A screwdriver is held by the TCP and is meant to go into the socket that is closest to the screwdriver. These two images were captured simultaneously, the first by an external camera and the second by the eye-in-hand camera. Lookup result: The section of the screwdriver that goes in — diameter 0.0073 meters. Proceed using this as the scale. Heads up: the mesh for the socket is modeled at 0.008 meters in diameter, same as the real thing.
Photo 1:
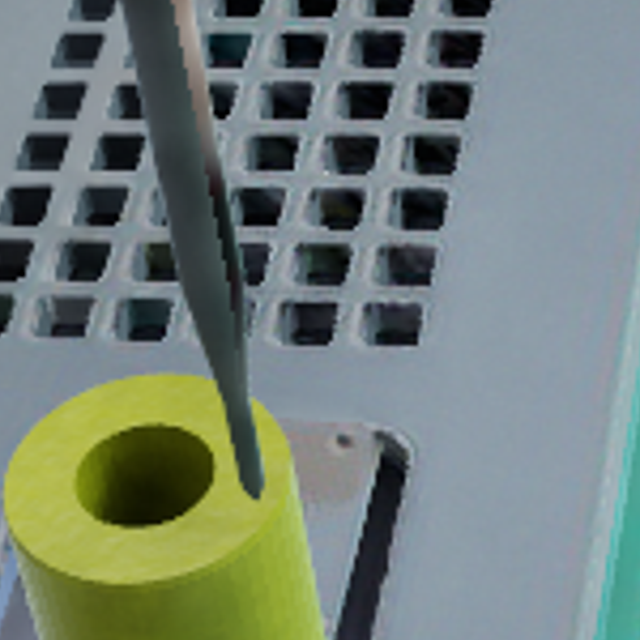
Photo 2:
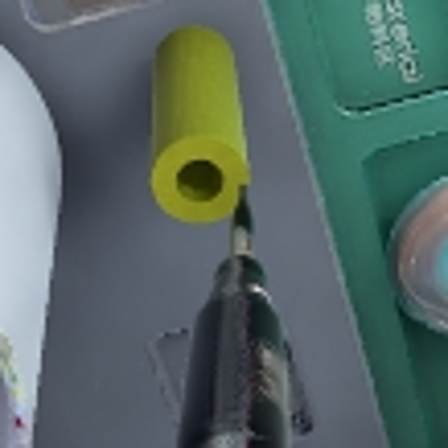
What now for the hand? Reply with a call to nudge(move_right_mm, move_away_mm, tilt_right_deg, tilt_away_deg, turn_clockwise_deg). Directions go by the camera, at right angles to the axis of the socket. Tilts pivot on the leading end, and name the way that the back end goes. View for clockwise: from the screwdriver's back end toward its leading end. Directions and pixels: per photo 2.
nudge(-7.2, -0.8, 4, 6, 0)
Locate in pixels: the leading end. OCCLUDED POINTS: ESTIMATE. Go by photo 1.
(256, 499)
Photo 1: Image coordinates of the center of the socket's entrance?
(144, 475)
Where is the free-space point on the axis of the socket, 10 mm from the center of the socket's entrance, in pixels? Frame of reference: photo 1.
(114, 347)
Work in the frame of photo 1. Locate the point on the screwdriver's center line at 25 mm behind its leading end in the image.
(179, 114)
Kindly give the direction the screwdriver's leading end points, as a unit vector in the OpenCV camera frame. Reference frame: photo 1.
[0.22, 0.75, 0.62]
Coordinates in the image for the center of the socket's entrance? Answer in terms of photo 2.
(199, 181)
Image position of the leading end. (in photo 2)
(243, 184)
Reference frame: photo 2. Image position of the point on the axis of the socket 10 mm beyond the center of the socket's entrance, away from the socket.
(201, 210)
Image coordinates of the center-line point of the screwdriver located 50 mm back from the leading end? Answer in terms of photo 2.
(238, 327)
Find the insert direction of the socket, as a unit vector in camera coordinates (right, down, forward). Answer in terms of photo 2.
[-0.02, -0.46, 0.89]
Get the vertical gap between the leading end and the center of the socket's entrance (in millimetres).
0.9 mm
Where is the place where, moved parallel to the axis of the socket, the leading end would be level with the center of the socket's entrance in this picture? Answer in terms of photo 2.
(243, 181)
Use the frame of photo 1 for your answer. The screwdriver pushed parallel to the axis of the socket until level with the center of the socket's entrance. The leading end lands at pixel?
(258, 509)
